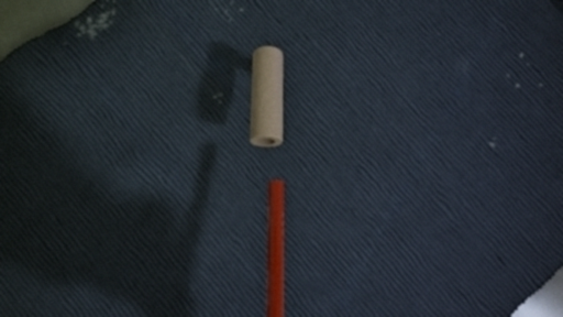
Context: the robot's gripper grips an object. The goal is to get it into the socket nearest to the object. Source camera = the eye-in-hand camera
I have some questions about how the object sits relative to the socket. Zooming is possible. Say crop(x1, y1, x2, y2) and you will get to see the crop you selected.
crop(210, 90, 330, 210)
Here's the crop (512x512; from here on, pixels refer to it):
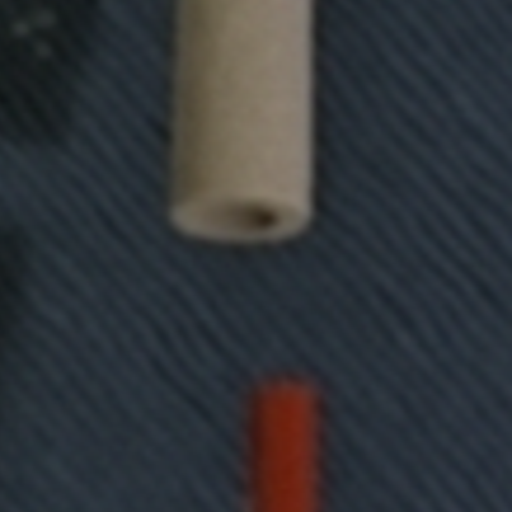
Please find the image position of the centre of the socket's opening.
(240, 219)
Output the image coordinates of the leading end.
(282, 390)
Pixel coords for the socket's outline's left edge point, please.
(200, 218)
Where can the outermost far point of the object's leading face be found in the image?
(281, 397)
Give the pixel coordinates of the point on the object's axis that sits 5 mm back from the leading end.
(281, 434)
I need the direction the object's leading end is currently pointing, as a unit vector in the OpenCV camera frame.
[0.00, -0.96, 0.27]
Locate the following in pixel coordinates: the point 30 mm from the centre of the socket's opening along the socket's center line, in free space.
(235, 470)
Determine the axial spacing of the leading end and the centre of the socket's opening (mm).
20.9 mm
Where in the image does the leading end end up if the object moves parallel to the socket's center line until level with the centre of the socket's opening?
(284, 218)
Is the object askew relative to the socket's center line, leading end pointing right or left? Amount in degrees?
0°
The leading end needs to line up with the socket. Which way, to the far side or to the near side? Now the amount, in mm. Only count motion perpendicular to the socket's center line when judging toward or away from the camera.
Far side, 0.8 mm
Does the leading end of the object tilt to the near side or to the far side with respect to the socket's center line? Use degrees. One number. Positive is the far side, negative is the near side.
-1
